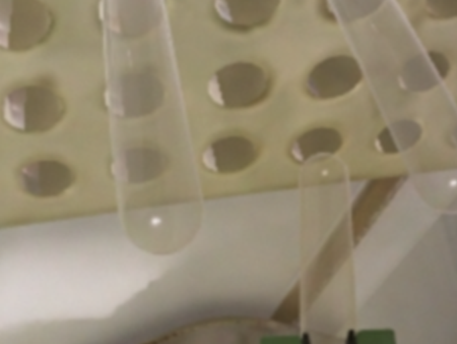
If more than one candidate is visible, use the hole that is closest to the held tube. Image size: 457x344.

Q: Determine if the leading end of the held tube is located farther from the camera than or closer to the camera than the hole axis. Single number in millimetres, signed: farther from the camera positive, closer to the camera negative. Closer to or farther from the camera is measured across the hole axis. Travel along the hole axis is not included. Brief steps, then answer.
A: Leading end at [323, 158], hole at [317, 145]
Gap along the axis ≈ 4.0 mm
Pushed straight in, it lands at [318, 145]
Its miss has a component of 0.9 px farther from the camera
Scale that way ≈ 2.66 px/mm
Offset = 0.9 / 2.66 = 0.3 mm
Answer: 0.3
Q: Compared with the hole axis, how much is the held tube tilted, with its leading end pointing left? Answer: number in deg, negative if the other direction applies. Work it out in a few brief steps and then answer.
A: Leading end at [323, 158]
30 mm back along its center line: [327, 272]
If it were straight, that would be at [361, 266]
The difference has a component of 34.6 px left
At about 4.81 px/mm, that's 34.6 / 4.81 = 7.2 mm
Its back end leans asin(7.2 / 30) = 14° that way, so its leading end points right
Answer: -14
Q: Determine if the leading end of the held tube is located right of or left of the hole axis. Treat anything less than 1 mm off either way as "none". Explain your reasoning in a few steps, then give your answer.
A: Leading end at [323, 158], hole at [317, 145]
Gap along the axis ≈ 4.0 mm
Pushed straight in, it lands at [318, 145]
Its miss has a component of 1.1 px right
Scale that way ≈ 4.24 px/mm
Offset = 1.1 / 4.24 = 0.3 mm
Answer: none
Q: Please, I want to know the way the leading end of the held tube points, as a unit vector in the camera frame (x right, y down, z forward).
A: [-0.01, -0.85, 0.52]
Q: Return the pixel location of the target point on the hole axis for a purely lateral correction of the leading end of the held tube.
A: [322, 157]
